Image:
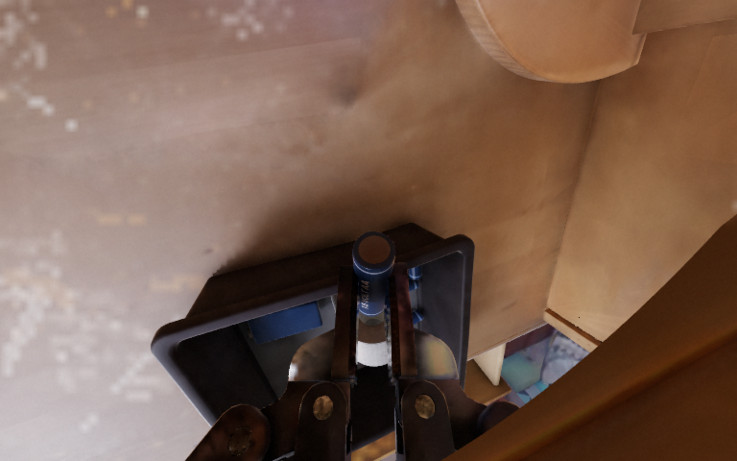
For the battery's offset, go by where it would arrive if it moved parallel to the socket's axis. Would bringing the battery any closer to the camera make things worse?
Yes

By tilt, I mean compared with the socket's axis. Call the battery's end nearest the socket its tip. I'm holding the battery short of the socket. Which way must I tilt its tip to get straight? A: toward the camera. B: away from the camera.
A

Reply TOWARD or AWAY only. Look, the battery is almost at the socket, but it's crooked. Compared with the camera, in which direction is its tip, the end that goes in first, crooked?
AWAY

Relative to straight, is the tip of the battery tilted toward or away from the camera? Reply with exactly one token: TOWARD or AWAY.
AWAY

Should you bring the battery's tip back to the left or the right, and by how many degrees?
The right, 3°
